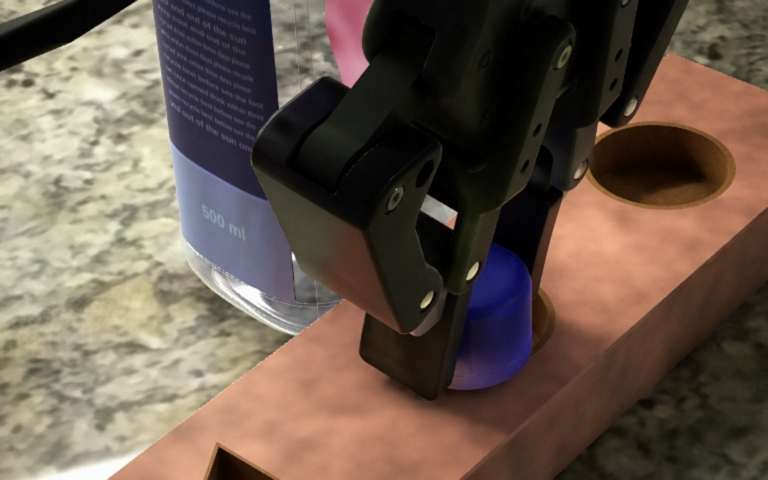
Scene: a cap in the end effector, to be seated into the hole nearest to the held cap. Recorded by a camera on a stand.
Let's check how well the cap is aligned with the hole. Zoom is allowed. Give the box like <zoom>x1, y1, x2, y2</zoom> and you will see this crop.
<zoom>270, 160, 590, 480</zoom>
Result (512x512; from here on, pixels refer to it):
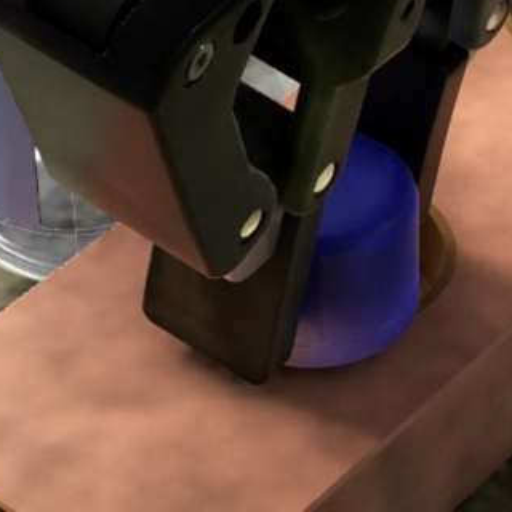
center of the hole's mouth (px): [322, 249]
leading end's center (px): [311, 298]
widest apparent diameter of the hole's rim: 245 px
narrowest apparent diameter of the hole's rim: 156 px
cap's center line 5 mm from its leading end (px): [311, 271]
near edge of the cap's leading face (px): [311, 369]
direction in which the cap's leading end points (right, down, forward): [0.03, 0.80, 0.61]
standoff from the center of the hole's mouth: 0.6 mm
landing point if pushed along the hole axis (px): [311, 301]
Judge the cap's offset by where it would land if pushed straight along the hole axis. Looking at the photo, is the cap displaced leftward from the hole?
Yes
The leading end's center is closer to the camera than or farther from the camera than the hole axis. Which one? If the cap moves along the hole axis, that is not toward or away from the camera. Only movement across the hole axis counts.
closer
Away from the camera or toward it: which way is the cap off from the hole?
toward
